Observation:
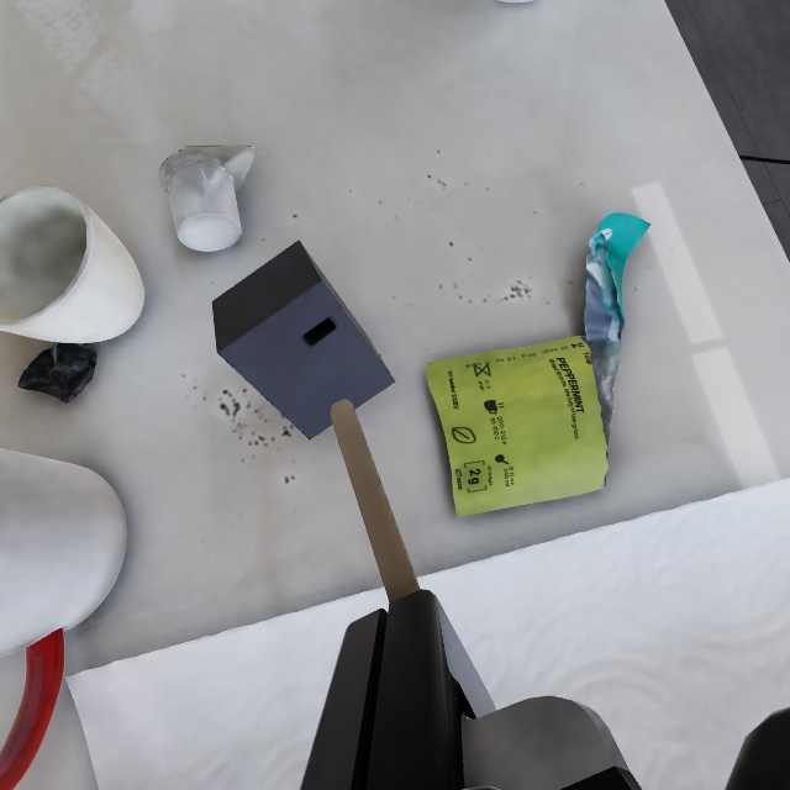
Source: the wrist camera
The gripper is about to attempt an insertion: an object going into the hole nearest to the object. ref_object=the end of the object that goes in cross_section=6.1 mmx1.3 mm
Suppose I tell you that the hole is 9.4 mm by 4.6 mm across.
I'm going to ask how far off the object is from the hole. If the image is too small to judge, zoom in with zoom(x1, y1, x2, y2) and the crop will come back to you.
zoom(210, 250, 490, 530)
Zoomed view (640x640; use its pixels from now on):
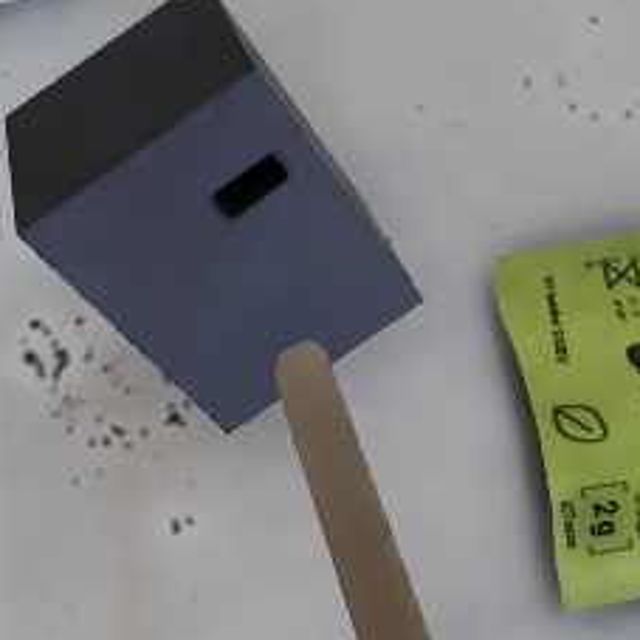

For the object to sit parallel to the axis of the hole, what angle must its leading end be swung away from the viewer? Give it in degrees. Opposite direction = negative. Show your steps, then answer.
If it were straight, the object would be seen about 39° from end-on
It's seen about 50° from end-on
Its rear end leans 50 - 39 = 11° away from the viewer, so its leading end points toward the viewer
Answer: 11

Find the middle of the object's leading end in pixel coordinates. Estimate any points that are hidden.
(294, 349)

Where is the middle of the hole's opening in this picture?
(251, 187)

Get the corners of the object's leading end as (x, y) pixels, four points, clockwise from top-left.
(269, 359), (314, 333), (319, 338), (275, 364)

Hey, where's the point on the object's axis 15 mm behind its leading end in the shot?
(334, 468)

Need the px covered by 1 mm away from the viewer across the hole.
7.1

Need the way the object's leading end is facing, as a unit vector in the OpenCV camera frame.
[-0.32, -0.71, 0.62]

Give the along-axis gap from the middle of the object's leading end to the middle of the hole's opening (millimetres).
32.7 mm
